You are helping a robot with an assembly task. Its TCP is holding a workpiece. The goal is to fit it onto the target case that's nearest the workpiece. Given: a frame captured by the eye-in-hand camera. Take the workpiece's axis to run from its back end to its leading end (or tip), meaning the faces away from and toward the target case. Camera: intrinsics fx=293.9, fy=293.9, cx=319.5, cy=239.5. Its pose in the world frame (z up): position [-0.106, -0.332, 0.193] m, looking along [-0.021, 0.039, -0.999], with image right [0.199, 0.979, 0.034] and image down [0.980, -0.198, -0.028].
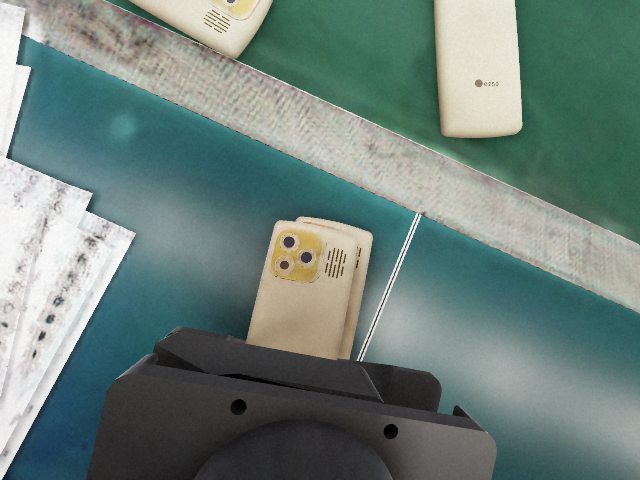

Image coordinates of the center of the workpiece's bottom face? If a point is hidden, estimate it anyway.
(295, 336)
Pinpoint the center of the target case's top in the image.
(312, 326)
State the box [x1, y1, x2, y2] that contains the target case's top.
[254, 218, 369, 437]
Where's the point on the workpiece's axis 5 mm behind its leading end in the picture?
(295, 339)
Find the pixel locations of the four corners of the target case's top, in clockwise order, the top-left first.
(296, 218), (369, 233), (329, 437), (254, 423)
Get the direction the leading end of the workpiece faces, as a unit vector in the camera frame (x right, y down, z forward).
[-0.11, 0.02, 0.99]
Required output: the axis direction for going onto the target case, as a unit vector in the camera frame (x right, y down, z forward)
[-0.03, 0.03, 1.00]
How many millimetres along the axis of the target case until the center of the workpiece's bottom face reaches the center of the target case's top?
Unclear from nearly end-on: roughly 0 to 14 mm. A side view would settle it.
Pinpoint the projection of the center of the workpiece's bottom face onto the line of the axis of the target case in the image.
(312, 328)
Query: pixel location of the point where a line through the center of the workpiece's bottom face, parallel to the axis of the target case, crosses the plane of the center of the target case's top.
(295, 334)
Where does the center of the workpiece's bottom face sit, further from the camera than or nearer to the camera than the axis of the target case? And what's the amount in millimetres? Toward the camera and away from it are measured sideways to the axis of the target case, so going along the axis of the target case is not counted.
further, 5.3 mm
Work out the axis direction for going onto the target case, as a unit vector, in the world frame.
[0.00, 0.00, -1.00]
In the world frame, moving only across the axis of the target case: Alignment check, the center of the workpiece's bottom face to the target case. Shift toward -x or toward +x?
-x
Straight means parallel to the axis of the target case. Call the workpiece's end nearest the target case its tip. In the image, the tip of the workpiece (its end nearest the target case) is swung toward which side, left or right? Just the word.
left
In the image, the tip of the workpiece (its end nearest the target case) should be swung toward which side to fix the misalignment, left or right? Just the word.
right
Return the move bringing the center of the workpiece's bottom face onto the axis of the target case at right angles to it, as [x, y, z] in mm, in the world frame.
[-2.4, 11.4, 0.0]
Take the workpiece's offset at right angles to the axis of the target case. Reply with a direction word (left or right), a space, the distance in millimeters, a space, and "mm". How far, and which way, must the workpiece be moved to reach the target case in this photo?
right 10.3 mm
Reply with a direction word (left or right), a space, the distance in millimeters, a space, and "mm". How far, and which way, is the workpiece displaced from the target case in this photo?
left 10.3 mm
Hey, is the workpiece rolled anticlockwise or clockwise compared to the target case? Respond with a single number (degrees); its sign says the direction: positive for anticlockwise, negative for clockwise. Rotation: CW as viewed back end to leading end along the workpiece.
0
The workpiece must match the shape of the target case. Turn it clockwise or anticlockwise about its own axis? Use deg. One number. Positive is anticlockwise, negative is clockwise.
0
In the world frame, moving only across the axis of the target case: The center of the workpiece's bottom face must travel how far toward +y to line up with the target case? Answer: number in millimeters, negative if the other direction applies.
+11.4
